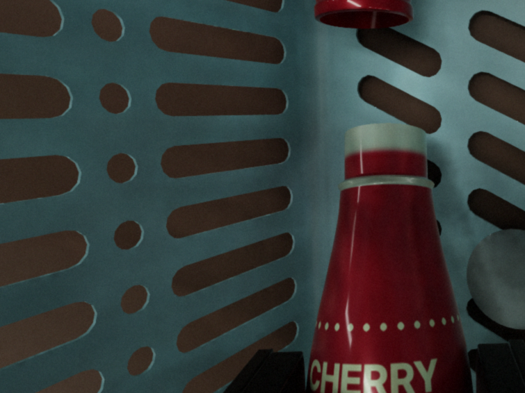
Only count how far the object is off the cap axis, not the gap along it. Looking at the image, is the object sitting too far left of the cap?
No

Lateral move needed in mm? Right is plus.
-5 mm

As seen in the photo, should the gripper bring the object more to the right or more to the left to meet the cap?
It should bring it more to the left.

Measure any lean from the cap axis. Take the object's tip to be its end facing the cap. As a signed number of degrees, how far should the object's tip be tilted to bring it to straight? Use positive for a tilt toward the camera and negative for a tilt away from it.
+18°

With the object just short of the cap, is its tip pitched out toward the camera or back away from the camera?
Back away from the camera

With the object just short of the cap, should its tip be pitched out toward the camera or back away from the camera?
Out toward the camera

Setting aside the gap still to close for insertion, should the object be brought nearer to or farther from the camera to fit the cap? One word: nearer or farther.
nearer

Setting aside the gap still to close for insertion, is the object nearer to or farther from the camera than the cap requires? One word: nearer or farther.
farther

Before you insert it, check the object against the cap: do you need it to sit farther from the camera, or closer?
Closer
